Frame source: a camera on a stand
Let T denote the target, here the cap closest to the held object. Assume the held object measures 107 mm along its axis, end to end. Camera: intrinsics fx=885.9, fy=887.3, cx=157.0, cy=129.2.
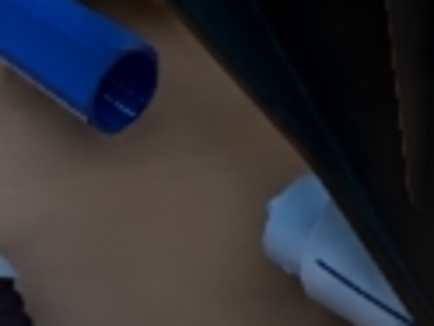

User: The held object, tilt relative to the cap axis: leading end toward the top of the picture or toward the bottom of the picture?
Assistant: down
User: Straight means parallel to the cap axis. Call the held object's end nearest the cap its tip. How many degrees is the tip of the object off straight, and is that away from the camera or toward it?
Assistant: 9°, away from the camera
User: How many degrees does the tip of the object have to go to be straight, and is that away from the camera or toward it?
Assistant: 9°, toward the camera
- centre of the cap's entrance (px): [125, 90]
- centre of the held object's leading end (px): [267, 205]
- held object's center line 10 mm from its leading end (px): [322, 233]
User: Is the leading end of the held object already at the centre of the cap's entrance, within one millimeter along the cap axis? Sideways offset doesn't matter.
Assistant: no
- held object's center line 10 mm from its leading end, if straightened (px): [322, 241]
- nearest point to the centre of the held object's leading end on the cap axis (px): [275, 187]
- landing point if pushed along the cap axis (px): [119, 107]
